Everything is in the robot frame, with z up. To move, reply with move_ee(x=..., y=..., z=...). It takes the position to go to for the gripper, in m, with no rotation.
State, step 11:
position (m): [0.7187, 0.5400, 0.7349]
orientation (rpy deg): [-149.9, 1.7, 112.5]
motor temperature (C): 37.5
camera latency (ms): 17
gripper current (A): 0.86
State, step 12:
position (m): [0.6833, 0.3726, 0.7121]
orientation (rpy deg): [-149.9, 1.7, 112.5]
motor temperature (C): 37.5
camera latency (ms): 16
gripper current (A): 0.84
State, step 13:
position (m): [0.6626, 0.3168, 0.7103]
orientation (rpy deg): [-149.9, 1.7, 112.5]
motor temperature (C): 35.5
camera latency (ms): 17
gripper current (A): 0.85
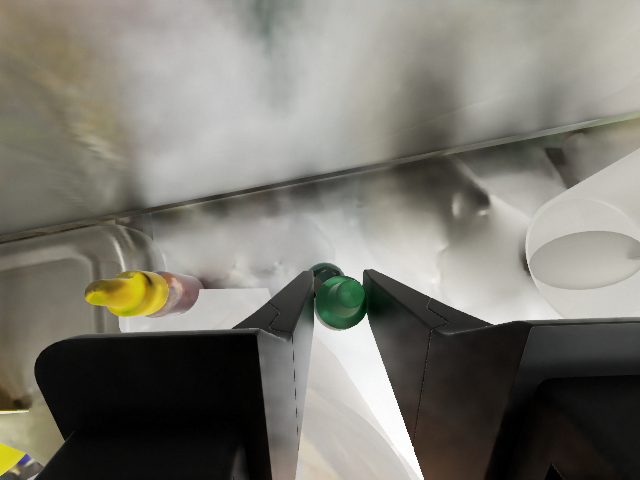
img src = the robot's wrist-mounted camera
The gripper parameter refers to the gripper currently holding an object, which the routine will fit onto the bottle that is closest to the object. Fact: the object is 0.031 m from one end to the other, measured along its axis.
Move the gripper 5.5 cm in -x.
move_ee(x=0.6076, y=0.3168, z=0.7103)
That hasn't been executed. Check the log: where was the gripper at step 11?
[0.7187, 0.5400, 0.7349]
